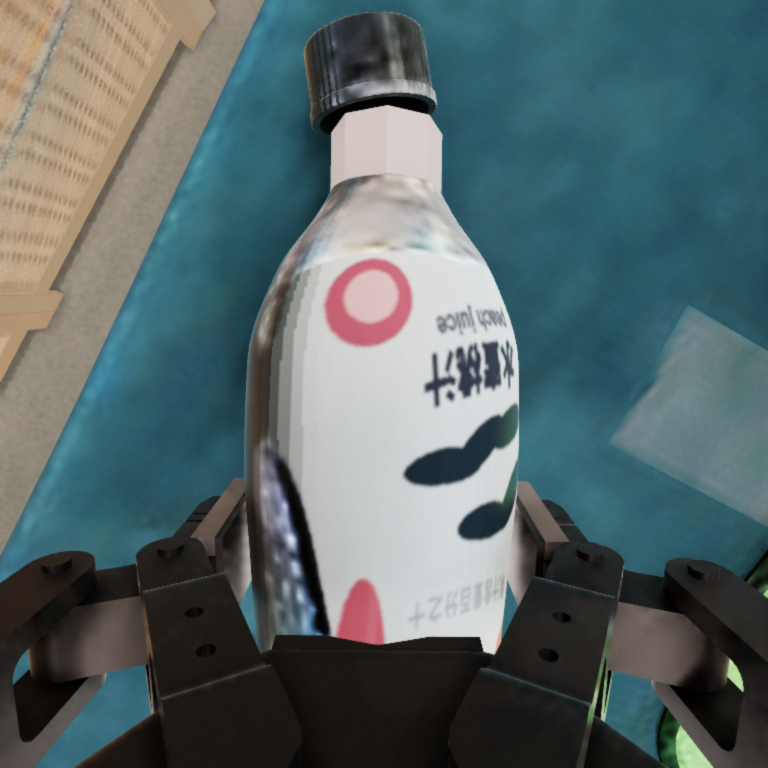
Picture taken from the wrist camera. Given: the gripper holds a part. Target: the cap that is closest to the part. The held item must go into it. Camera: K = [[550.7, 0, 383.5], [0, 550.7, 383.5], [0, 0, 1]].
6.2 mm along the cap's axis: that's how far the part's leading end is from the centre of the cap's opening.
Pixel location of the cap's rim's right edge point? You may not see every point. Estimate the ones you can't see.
[429, 108]

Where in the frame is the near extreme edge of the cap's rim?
[370, 98]

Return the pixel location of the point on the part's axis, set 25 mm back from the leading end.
[385, 231]

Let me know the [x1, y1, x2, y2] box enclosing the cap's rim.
[319, 95, 429, 137]

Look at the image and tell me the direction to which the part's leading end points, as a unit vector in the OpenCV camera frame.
[0.01, -1.00, 0.00]

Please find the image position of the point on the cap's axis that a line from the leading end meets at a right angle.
[378, 142]

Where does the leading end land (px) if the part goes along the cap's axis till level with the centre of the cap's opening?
[383, 107]

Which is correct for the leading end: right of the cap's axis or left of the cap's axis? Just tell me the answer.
Right

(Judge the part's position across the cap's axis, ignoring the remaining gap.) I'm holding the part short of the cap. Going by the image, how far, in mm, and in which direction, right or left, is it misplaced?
3 mm, right

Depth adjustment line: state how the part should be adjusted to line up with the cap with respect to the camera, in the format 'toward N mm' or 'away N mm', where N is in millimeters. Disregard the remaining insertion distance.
away 7 mm

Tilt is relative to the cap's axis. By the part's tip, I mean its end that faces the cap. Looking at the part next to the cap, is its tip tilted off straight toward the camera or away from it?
Its tip is tilted off away from the camera.

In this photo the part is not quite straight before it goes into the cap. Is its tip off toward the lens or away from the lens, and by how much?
Away from the lens, 9°

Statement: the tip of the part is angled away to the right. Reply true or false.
true

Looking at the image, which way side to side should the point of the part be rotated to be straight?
Left

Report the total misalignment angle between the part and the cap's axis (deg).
13
